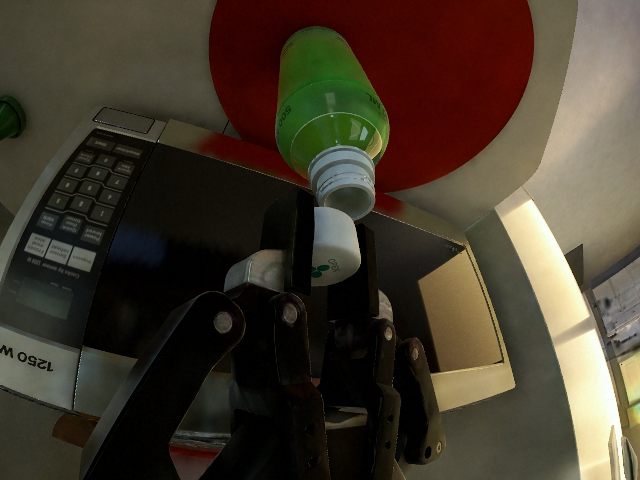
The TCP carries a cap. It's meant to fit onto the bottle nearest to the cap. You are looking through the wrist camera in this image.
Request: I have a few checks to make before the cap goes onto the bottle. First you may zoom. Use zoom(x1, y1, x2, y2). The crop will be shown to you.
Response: zoom(200, 80, 420, 300)
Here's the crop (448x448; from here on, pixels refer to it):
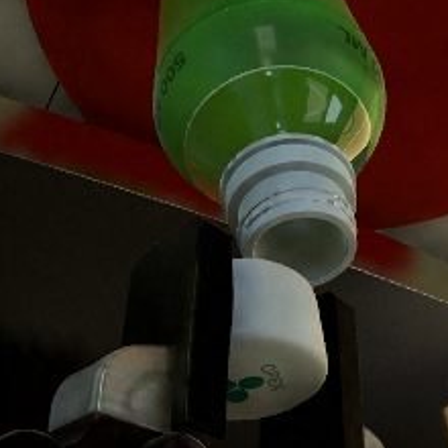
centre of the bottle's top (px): [300, 253]
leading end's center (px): [238, 307]
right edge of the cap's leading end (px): [315, 296]
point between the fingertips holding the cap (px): [249, 281]
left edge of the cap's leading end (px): [163, 318]
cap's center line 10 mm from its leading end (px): [243, 350]
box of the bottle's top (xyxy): [242, 210, 357, 290]
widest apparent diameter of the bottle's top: 116 px
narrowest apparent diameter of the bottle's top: 78 px
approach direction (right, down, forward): [-0.08, -0.80, 0.59]
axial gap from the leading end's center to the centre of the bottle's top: 0.0149 m
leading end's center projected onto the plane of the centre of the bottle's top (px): [233, 252]
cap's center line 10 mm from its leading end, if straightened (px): [243, 350]
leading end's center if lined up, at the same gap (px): [310, 307]
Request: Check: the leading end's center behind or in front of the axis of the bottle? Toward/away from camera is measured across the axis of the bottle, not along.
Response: in front
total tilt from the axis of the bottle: 0°
